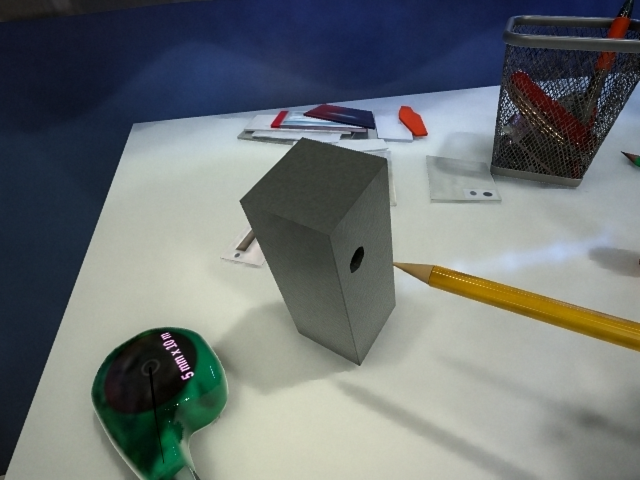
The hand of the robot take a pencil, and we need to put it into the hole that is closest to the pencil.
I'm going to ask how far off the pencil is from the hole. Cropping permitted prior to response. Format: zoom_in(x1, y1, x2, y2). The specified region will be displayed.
zoom_in(330, 180, 540, 390)
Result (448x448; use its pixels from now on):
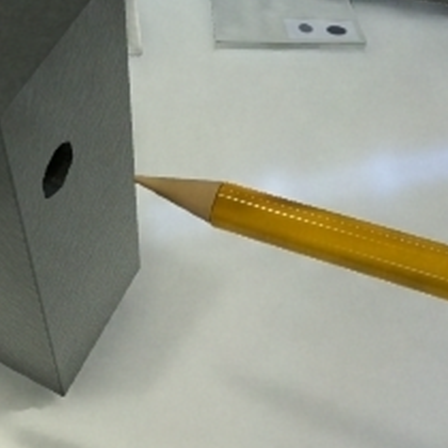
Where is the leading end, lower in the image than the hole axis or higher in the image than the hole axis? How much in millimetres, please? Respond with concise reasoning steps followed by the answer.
Leading end at [133, 178], hole at [57, 170]
Gap along the axis ≈ 12.7 mm
Pushed straight in, it lands at [65, 151]
Its miss has a component of 20.1 px toward the top of the picture
Scale that way ≈ 5.91 px/mm
Offset = 20.1 / 5.91 = 3.4 mm
Final answer: Higher, 3.4 mm
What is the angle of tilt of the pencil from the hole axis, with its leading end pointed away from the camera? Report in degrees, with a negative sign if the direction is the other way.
-1
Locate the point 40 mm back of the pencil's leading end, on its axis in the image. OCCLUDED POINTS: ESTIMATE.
[400, 258]
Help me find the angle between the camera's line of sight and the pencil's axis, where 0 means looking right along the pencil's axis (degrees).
73 deg
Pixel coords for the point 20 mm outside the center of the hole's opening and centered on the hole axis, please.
[167, 214]
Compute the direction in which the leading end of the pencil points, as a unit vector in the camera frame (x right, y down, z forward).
[-0.85, -0.25, 0.46]
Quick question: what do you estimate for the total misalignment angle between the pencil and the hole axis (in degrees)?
4 deg
